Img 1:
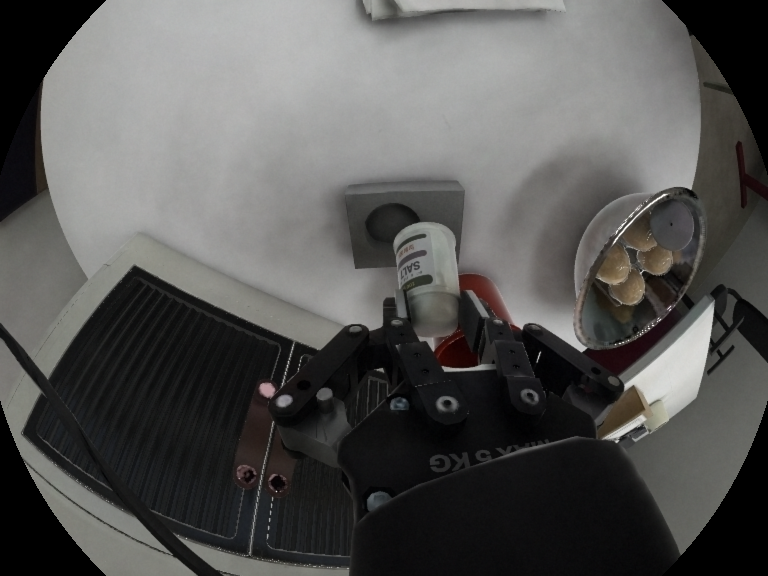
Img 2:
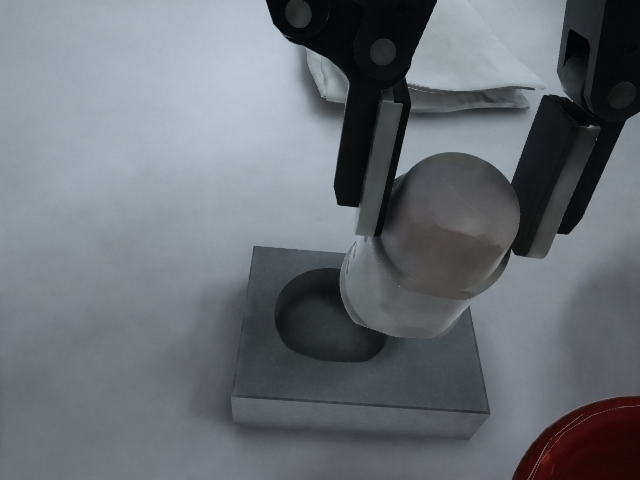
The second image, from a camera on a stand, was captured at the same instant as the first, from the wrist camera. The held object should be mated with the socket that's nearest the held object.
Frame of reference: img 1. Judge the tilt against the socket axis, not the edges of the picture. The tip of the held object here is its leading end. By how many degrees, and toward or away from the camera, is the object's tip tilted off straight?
20 degrees, toward the camera.
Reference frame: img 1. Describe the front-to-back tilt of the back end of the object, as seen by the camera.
Leaning away from the camera
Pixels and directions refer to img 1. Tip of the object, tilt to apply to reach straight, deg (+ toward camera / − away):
-20°
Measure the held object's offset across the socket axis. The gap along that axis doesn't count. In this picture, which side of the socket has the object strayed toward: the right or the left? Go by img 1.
It has strayed toward the right.
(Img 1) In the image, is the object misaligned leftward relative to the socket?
No
